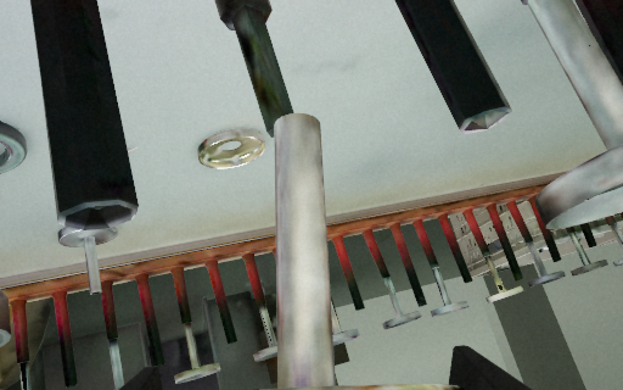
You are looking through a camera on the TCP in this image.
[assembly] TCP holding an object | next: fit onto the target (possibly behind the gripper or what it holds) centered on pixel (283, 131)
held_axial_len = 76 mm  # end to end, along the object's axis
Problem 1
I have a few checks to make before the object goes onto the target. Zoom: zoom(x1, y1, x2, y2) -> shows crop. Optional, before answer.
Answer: zoom(220, 80, 380, 240)
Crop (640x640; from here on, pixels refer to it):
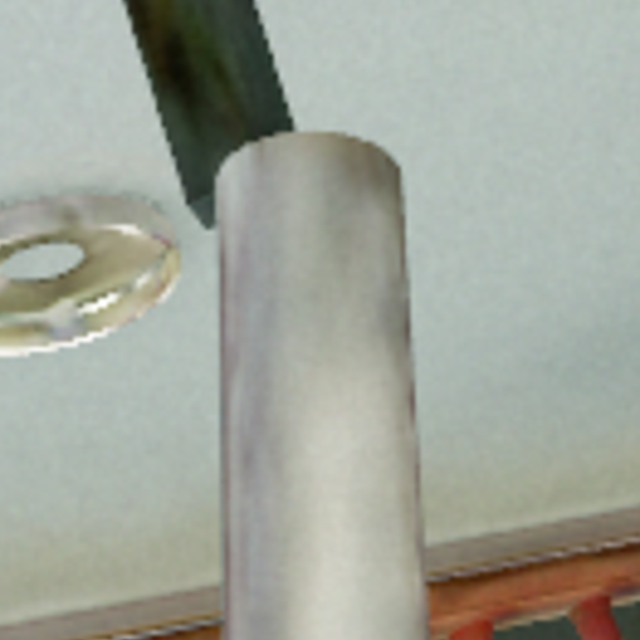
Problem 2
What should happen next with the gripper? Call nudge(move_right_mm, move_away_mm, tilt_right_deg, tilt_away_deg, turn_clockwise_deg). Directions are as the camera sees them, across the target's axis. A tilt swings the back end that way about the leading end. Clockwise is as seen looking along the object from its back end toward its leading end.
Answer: nudge(-4.1, 5.7, 12, 6, 0)
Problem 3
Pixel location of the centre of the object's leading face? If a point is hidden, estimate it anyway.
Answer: (309, 182)
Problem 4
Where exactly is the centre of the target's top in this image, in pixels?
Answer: (252, 204)
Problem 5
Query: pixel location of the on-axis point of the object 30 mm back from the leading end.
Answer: (325, 608)
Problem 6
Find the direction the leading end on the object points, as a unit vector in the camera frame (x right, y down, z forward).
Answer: [-0.04, -0.91, 0.41]
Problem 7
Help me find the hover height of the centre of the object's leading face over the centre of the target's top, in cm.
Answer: 0.24 cm
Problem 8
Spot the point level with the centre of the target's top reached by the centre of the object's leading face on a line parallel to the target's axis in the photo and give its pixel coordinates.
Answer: (300, 151)
